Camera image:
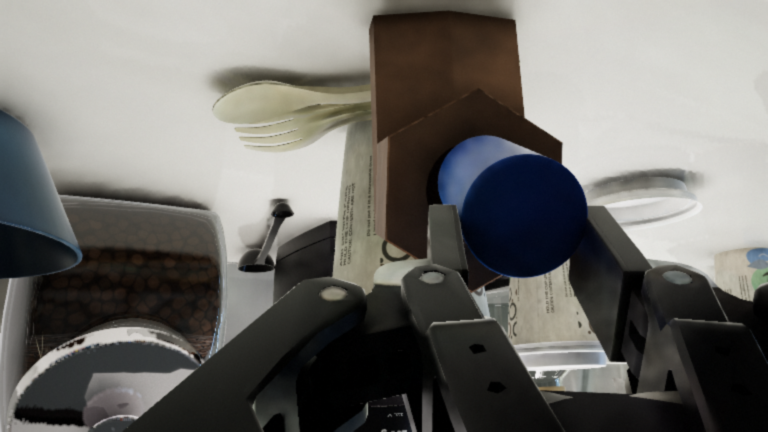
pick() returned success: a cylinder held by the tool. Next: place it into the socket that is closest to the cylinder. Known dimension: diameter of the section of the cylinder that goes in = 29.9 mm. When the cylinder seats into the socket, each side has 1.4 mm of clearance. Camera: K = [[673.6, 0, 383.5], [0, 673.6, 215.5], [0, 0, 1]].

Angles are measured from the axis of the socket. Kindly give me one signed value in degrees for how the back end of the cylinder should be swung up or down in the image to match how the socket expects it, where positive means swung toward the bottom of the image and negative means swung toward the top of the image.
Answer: -9°
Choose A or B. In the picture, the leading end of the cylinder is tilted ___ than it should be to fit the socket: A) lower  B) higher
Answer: B
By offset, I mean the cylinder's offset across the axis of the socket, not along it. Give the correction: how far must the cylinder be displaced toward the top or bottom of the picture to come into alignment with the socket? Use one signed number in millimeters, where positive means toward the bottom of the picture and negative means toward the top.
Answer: +3 mm
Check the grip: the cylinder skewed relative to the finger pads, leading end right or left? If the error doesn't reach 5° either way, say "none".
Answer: none
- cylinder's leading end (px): x=484, y=181
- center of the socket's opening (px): x=475, y=190
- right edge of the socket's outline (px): x=523, y=190
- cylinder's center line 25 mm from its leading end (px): x=497, y=194
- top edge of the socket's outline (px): x=475, y=141
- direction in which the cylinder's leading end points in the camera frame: [-0.01, -0.19, 0.98]
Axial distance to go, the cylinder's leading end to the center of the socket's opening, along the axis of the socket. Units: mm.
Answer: Can't tell exactly when looking along the axis: about 1 to 24 mm. A look from the side would settle it.
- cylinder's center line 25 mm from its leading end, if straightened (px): x=506, y=180
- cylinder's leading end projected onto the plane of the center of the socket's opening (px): x=479, y=182
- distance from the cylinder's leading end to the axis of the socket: 3 mm
